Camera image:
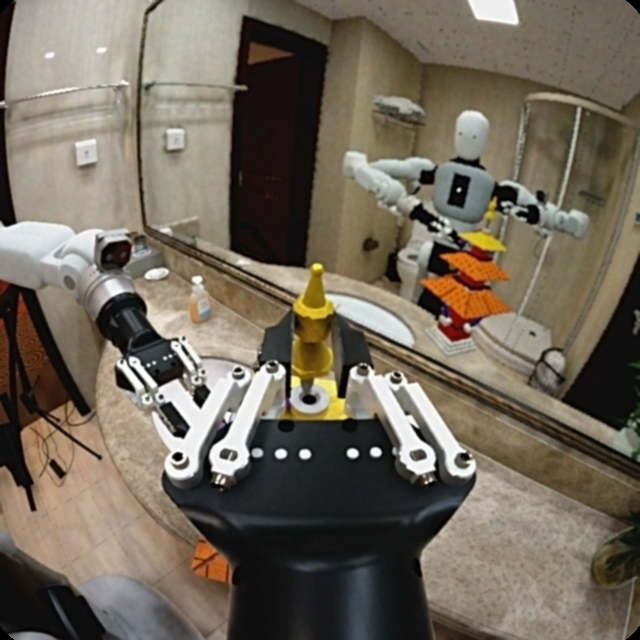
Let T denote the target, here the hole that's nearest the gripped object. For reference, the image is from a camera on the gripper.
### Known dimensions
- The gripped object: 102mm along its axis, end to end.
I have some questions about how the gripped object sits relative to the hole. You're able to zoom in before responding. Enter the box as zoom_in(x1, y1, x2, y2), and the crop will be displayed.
zoom_in(250, 340, 350, 440)
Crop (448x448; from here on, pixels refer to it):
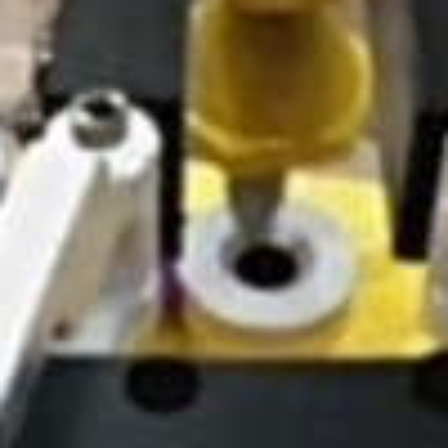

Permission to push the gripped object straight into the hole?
Not yet. Tilt the gripped object's tail end 4 degrees away from the viewer, pivoting on its bottom. Move the gripped object 2.9 mm to the right. Then push it straight in.
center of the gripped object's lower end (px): (251, 238)
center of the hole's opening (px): (267, 256)
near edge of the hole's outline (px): (264, 290)
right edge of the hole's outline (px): (312, 260)
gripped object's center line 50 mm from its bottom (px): (271, 6)
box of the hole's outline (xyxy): [222, 223, 312, 290]
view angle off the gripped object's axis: 39 degrees
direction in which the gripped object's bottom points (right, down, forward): [-0.09, 0.79, 0.61]
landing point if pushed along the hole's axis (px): (249, 254)
